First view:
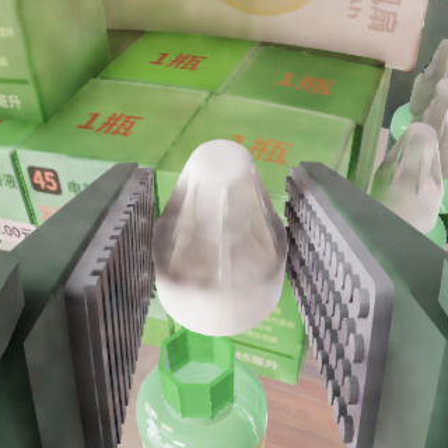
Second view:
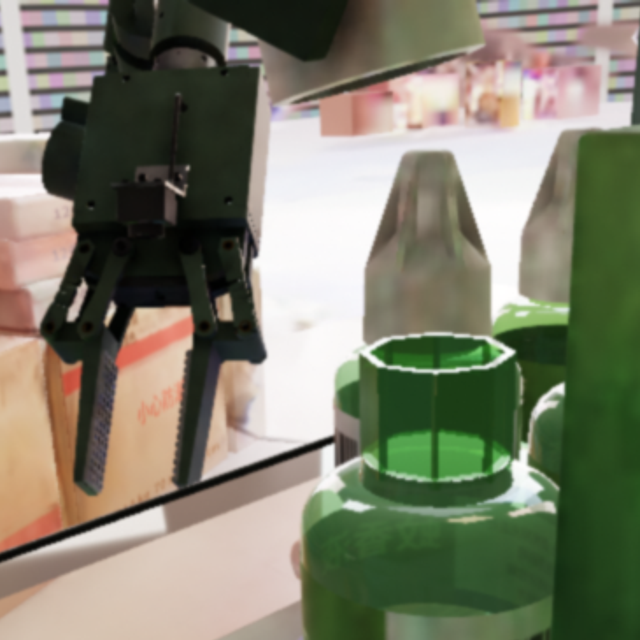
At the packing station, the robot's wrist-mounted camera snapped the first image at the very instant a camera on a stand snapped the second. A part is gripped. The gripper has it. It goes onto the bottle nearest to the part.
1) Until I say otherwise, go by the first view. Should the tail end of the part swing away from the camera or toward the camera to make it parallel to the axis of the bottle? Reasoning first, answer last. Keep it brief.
If it were straight, the part would be seen about 42° from end-on
It's seen about 30° from end-on
Its tail end leans 42 - 30 = 12° toward the camera, so its leading end points away from the camera
Answer: Away
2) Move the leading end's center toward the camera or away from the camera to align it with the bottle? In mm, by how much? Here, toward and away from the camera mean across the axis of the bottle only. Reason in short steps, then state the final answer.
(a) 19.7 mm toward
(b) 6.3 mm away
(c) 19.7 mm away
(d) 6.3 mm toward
The first view: leading end at (219, 279), bottle at (196, 356)
The second view: leading end at (377, 79), bottle at (436, 351)
Let g be the gap along the axis, d the offset away from the first view's camera, and s the offset to the right in the first view
s ≈ 6.4 mm
In the first view it looks 15.9 mm out along the axis: 0.58 g + 0.82 d - 0.03 s = 15.9
In the second view it looks 34.0 mm out along the axis: 0.96 g - 0.07 d - 0.25 s = 34.0
Solving: g = 36.6 mm, d = -6.3 mm
Answer: b
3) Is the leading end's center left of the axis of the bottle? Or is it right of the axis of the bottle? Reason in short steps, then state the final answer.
Leading end at (219, 279), bottle at (196, 356)
Gap along the axis ≈ 36.5 mm
Pushed straight on, it lands at (222, 373)
Its miss has a component of 24.1 px right
Scale that way ≈ 3.78 px/mm
Offset = 24.1 / 3.78 = 6.4 mm
Answer: Right
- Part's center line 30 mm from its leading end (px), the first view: (220, 193)
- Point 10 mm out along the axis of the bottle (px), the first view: (194, 333)
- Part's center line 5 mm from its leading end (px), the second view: (367, 38)
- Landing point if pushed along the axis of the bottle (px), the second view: (379, 360)
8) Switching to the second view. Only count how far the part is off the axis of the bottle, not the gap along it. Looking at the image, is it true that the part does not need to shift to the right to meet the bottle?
No
